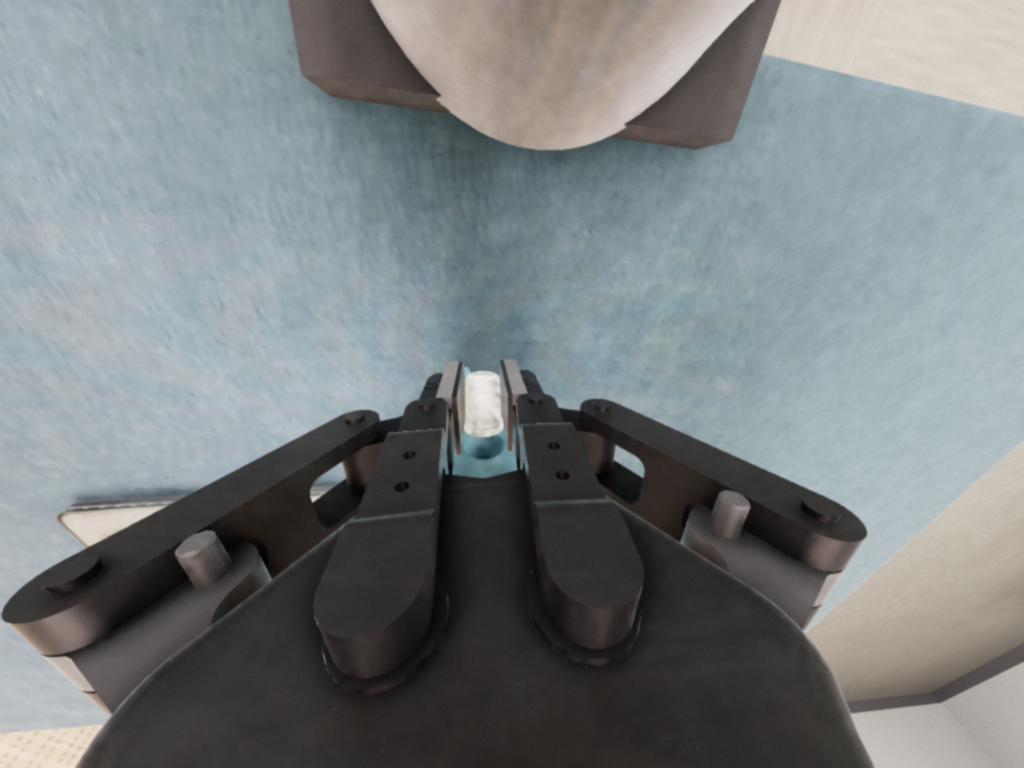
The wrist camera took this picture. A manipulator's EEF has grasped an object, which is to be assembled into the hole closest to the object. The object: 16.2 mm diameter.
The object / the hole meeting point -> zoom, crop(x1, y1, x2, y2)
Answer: crop(410, 330, 570, 490)
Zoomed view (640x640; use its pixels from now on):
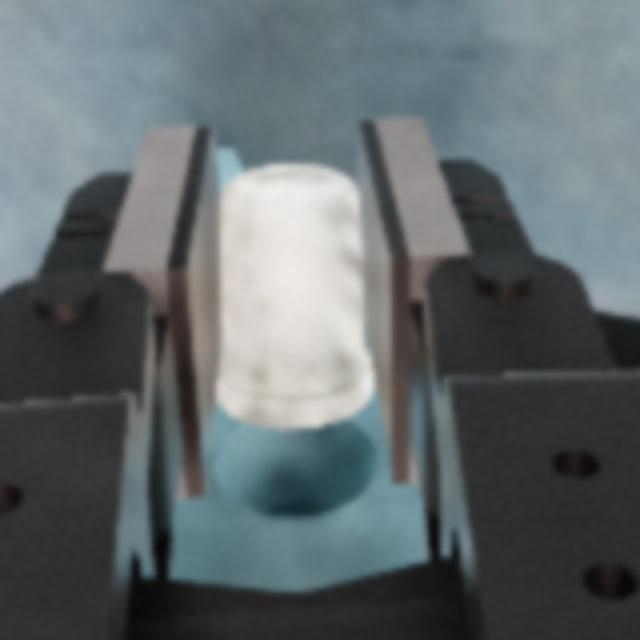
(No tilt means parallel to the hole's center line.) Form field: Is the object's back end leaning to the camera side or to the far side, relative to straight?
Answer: The back end leans 10.0° to the far side.
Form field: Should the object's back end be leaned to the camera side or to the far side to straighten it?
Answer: The back end should be leaned 10.0° to the camera side.
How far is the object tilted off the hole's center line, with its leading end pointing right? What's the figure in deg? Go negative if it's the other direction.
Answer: 0.3
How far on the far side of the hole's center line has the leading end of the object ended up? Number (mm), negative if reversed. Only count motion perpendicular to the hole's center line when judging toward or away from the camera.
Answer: 0.2
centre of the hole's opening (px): x=296, y=460
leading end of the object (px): x=295, y=391
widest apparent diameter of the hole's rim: 164 px
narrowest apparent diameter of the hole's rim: 108 px
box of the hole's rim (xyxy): [213, 409, 378, 517]
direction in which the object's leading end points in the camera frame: [-0.01, 0.94, 0.33]
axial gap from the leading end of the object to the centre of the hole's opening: 9.0 mm
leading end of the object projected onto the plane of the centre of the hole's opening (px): x=296, y=459
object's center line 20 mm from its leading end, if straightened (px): x=291, y=225
